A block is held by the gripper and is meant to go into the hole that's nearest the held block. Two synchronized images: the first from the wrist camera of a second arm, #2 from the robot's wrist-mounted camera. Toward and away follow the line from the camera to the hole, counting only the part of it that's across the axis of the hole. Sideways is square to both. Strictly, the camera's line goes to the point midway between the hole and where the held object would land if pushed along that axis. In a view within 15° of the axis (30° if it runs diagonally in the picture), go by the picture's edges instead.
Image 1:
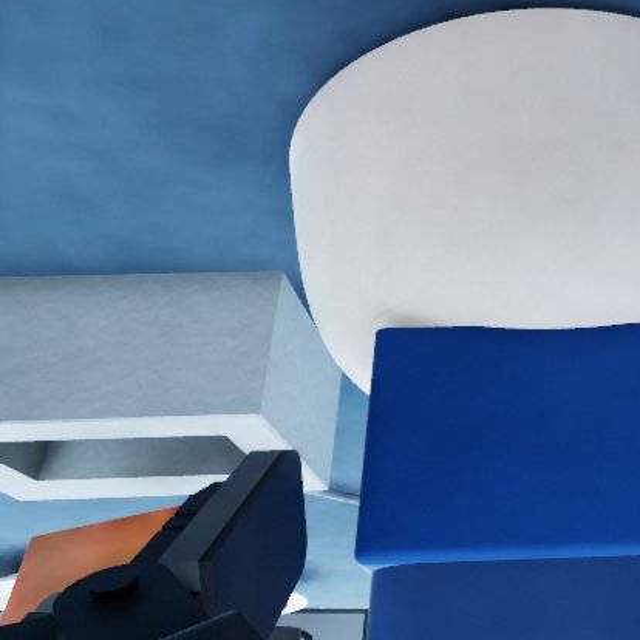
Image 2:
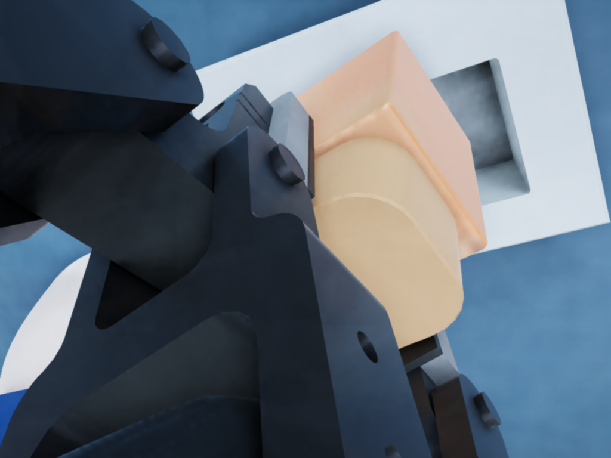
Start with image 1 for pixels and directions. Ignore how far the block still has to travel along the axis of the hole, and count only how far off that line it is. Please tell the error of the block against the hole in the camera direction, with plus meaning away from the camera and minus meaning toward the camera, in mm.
+4 mm
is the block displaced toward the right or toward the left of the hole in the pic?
toward the right
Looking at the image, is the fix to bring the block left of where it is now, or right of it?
The fix is to bring it left.
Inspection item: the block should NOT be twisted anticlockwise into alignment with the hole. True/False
True
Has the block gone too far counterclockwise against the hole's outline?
Yes
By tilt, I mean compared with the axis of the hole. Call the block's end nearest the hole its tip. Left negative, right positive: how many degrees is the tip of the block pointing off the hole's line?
3°
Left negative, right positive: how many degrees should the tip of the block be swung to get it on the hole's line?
-3°
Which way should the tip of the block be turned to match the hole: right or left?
Left
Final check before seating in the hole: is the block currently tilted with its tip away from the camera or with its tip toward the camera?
It is tilted with its tip 12° away from the camera.
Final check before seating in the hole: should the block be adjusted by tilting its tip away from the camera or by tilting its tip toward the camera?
It should be adjusted by tilting its tip 12° toward the camera.
